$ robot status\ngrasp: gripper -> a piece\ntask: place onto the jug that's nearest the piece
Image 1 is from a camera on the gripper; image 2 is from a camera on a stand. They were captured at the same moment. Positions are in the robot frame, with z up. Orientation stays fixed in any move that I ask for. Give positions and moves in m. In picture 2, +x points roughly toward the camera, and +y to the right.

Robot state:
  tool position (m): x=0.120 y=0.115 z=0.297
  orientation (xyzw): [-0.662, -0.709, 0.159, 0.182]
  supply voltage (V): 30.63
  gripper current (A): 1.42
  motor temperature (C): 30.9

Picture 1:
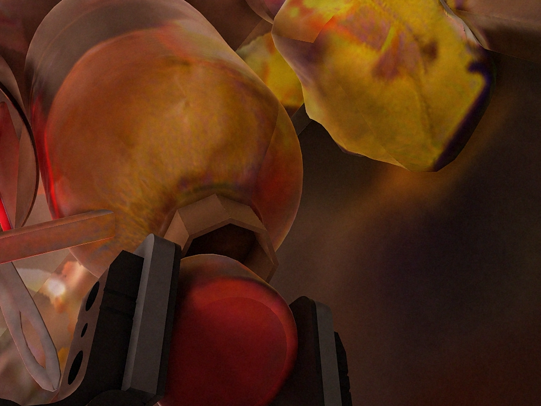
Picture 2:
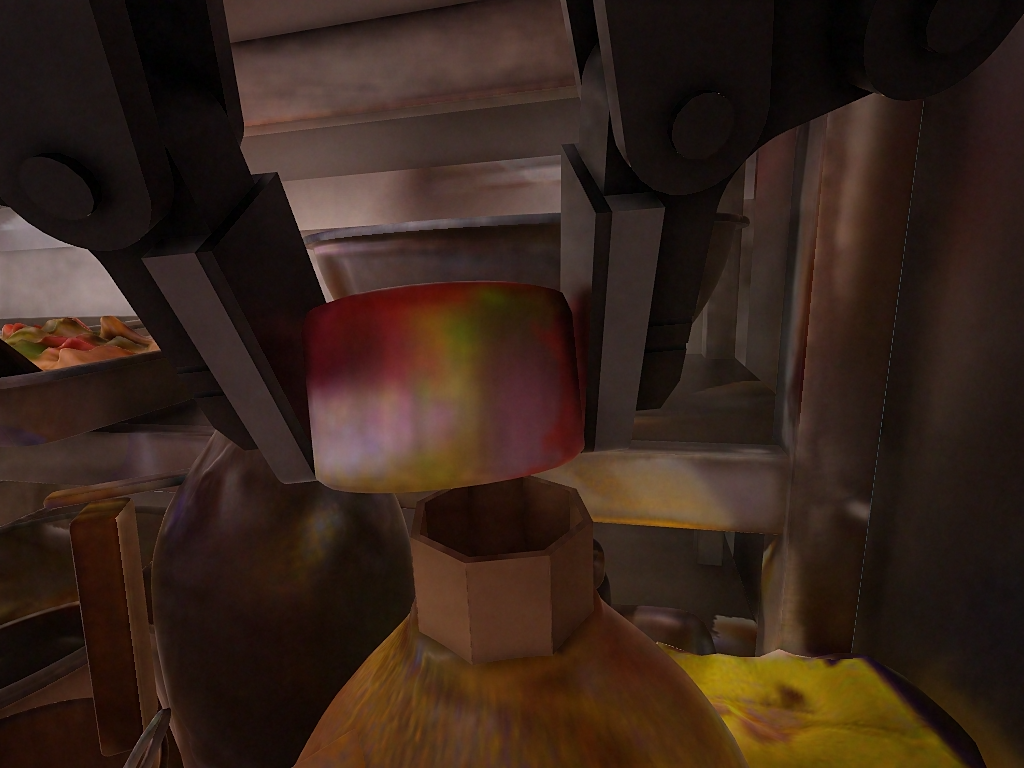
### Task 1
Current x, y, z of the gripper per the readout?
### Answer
x=0.120 y=0.115 z=0.297
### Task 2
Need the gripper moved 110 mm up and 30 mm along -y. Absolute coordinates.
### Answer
x=0.120 y=0.085 z=0.407
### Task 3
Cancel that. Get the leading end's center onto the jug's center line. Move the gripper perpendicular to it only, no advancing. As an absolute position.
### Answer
x=0.109 y=0.120 z=0.297
